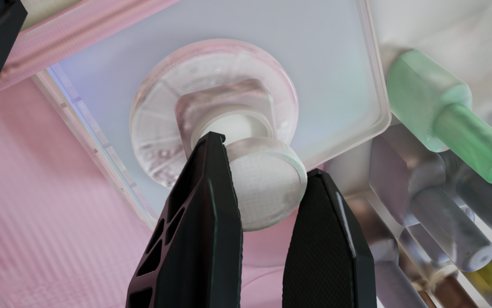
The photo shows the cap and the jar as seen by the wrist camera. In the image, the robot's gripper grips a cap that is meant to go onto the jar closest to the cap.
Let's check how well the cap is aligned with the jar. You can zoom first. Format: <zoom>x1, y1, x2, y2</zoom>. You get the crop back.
<zoom>120, 50, 330, 260</zoom>
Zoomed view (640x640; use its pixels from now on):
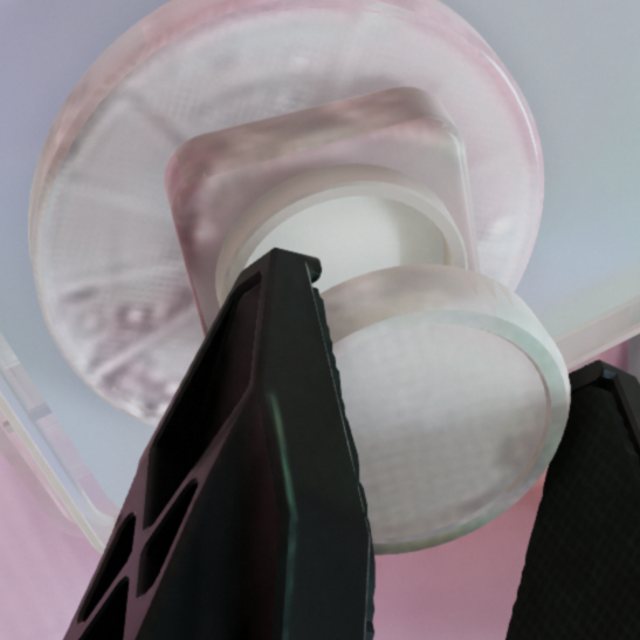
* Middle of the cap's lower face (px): (396, 397)
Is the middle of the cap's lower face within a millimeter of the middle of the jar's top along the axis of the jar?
No
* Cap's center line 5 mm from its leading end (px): (411, 429)
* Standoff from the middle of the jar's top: 0.0158 m
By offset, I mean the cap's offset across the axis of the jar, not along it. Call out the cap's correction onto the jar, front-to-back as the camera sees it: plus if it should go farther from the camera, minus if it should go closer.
-2.1 mm
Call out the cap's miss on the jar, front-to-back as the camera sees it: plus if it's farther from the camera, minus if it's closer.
+2.1 mm
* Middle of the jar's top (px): (348, 287)
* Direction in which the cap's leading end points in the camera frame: [-0.28, -0.55, 0.79]
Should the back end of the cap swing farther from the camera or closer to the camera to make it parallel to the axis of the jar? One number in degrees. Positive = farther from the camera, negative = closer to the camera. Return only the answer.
1
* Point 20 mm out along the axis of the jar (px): (405, 408)
